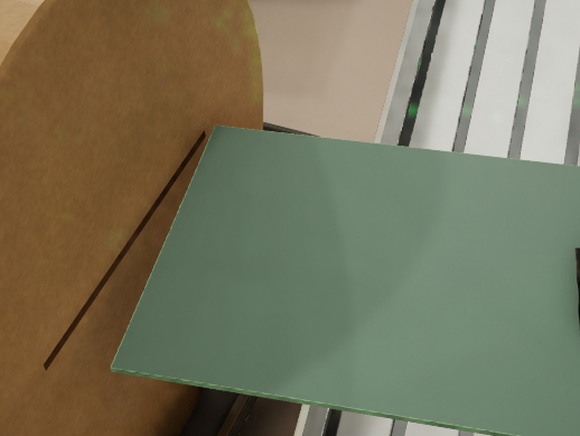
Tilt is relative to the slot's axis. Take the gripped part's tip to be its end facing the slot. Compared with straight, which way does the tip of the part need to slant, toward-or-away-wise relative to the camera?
Away from the camera
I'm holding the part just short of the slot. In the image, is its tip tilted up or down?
Down
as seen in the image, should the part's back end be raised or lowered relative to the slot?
it should be lowered.
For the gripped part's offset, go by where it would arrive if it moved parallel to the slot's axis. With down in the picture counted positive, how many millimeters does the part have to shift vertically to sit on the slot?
3.6 mm
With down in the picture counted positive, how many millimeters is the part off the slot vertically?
-3.6 mm
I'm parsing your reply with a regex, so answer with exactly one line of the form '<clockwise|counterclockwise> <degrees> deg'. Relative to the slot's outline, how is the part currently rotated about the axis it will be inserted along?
clockwise 2 deg
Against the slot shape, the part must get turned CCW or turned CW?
CCW
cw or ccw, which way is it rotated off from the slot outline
cw
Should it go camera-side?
No.
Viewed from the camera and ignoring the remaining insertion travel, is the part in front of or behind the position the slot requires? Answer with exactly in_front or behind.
in_front
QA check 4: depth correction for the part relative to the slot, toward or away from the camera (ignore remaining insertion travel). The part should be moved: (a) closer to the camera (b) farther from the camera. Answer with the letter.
b
